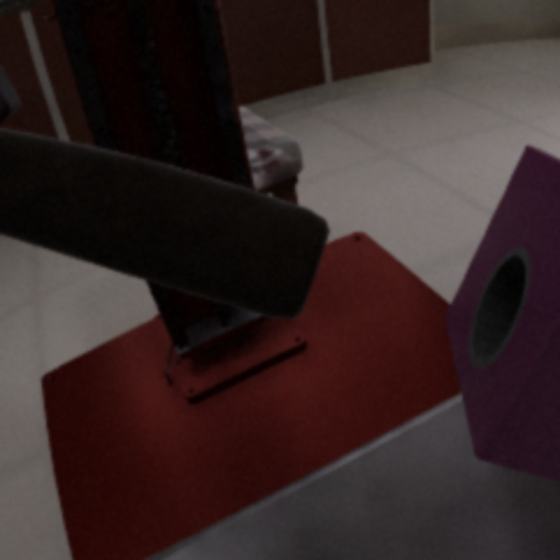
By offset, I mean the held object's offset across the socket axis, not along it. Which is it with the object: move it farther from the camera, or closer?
Move it farther from the camera, 4 mm.
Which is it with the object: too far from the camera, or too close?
Too close to the camera, 4 mm.
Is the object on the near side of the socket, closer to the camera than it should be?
Yes
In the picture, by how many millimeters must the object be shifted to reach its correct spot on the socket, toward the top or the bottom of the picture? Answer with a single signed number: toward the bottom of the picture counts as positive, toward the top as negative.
-4 mm
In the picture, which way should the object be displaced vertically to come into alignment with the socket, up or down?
Up
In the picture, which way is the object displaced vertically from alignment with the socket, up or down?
Down
